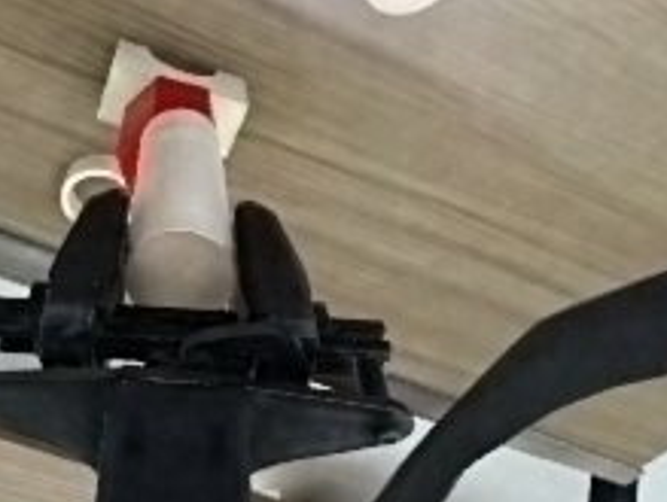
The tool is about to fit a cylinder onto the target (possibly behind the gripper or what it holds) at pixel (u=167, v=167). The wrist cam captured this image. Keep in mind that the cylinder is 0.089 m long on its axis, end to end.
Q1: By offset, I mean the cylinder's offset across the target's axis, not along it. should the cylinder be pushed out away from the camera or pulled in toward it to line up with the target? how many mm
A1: pushed out away from the camera, 13.8 mm
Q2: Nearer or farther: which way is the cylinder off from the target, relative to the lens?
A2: Nearer
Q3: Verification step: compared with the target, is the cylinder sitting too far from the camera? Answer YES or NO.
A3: NO
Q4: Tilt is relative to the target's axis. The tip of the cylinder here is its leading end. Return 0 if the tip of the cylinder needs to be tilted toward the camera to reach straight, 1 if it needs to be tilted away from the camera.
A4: 0
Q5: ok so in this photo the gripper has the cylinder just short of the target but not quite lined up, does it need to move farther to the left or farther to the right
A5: farther to the left
